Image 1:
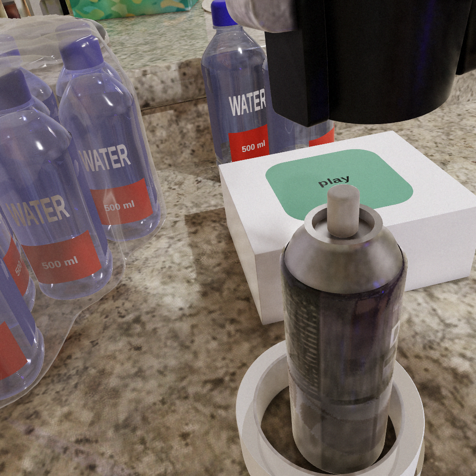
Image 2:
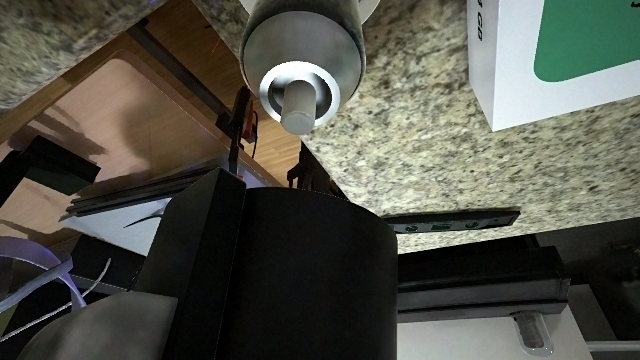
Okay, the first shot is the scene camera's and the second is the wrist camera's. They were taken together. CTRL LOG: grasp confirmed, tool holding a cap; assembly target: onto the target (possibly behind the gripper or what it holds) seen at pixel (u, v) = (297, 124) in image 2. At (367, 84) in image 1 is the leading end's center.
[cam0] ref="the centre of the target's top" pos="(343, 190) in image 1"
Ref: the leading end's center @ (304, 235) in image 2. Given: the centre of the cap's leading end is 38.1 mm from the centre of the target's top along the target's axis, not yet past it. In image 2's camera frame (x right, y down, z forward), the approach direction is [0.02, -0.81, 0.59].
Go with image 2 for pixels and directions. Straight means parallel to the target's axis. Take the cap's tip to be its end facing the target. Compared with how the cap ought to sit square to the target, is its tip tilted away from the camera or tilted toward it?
Toward it
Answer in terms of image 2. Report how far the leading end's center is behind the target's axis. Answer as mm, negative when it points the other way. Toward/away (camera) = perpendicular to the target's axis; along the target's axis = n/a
+6.3
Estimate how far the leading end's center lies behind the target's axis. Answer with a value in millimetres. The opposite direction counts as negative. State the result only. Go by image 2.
+6.3
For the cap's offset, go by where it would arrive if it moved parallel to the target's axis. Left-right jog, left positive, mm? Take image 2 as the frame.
4.7 mm
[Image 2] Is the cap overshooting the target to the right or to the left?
right
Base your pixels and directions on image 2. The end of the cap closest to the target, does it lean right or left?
It leans right.
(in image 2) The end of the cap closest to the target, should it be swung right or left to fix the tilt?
It should be swung left.
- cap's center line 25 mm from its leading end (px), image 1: (374, 2)
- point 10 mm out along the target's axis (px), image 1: (344, 166)
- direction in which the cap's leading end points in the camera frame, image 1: [0.10, 0.72, 0.69]
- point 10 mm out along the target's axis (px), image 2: (295, 146)
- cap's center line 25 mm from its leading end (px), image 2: (285, 334)
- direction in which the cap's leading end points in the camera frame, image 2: [0.15, -0.82, 0.55]
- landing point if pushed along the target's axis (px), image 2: (309, 138)
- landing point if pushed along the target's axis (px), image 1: (362, 185)
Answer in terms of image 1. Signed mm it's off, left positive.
-6.7 mm
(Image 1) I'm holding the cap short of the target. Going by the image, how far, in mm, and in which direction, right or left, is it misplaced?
6.7 mm, right
